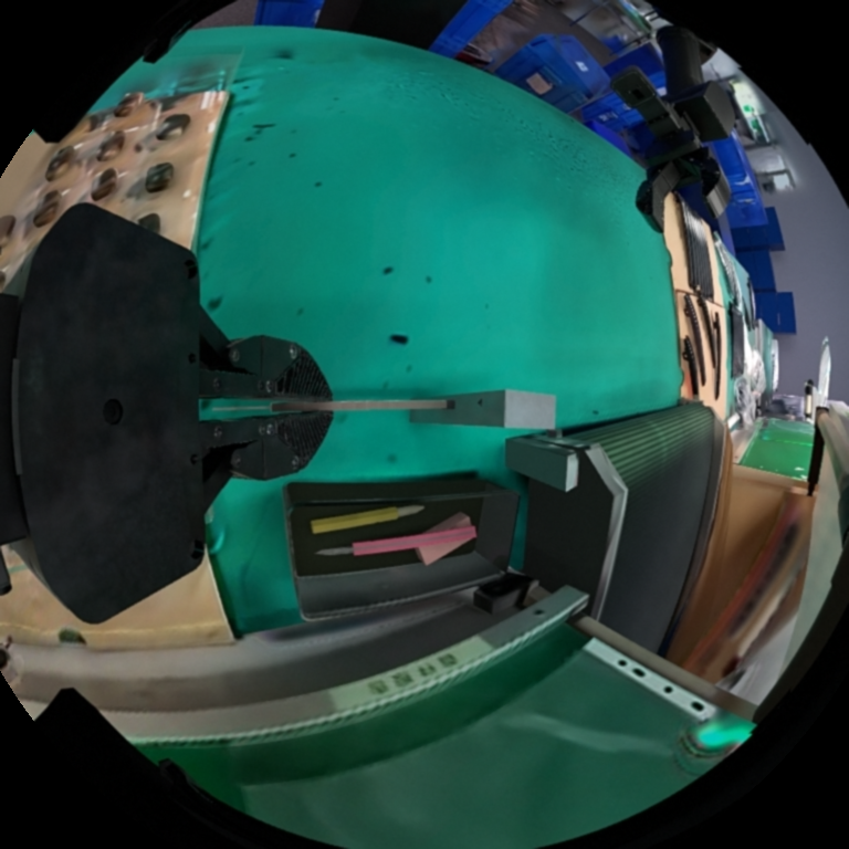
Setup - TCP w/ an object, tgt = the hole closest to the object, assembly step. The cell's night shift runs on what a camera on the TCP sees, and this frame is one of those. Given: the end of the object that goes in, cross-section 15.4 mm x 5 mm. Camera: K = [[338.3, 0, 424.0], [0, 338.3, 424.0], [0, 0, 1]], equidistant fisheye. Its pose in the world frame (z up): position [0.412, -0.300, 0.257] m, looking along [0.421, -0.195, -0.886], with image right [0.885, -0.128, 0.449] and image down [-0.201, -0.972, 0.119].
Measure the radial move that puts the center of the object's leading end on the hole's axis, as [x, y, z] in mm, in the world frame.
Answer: [0.1, 0.3, 2.7]
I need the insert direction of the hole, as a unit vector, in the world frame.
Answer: [0.97, -0.23, 0.00]
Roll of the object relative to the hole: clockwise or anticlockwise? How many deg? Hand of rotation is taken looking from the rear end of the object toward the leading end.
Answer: clockwise, 3°
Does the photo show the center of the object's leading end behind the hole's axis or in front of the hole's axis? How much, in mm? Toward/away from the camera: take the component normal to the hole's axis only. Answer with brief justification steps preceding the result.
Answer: Leading end at (441,404), hole at (448,404)
Gap along the axis ≈ 3.3 mm
Pushed straight in, it lands at (446,404)
Its miss has a component of 2.0 px away from the viewer
Scale that way ≈ 0.76 px/mm
Offset = 2.0 / 0.76 = 2.6 mm
Answer: behind, 2.6 mm
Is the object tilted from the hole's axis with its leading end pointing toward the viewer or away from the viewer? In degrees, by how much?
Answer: toward, 1°
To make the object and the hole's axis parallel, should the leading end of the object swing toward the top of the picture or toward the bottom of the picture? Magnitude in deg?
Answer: down, 4°
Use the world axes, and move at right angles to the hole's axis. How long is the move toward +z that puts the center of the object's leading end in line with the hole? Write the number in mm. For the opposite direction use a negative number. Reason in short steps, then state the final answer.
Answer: Move toward the bottom of the picture ≈ -0.2 mm, along [-0.23, -0.97, 0.03]
Move away from the viewer ≈ -2.7 mm, along [-0.01, -0.03, -1.00]
z: -0.2 × 0.03 + -2.7 × -1.0 = 2.7 mm
Answer: 2.7
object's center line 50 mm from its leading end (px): (370,404)
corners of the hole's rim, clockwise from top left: (442,399), (455,398), (454,409), (441,409)
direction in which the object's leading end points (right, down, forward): [0.90, -0.03, 0.44]
